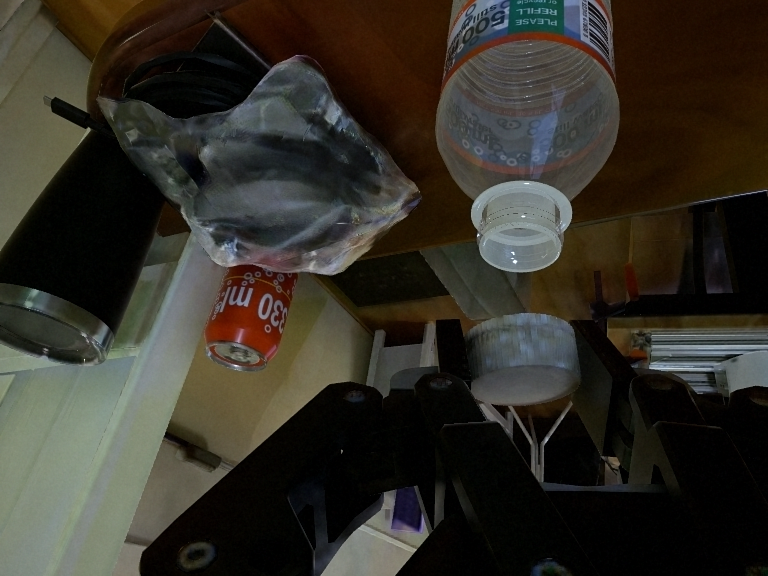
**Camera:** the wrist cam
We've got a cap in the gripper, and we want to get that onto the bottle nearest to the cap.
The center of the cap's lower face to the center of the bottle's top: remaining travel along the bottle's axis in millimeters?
33 mm
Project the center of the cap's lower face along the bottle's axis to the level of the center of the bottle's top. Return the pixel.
(520, 242)
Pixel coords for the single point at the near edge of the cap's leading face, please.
(518, 312)
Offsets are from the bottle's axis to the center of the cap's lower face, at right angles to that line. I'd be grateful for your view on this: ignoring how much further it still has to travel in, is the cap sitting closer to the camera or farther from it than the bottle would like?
closer
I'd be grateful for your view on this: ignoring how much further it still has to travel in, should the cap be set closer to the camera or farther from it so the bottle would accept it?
farther
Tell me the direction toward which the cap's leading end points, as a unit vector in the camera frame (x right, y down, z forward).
[0.00, -0.85, 0.52]
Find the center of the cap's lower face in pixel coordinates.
(517, 338)
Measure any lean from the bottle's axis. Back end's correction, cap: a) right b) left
b
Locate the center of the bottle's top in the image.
(519, 250)
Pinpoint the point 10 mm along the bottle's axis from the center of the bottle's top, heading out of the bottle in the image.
(518, 277)
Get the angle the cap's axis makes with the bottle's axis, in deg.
9 deg
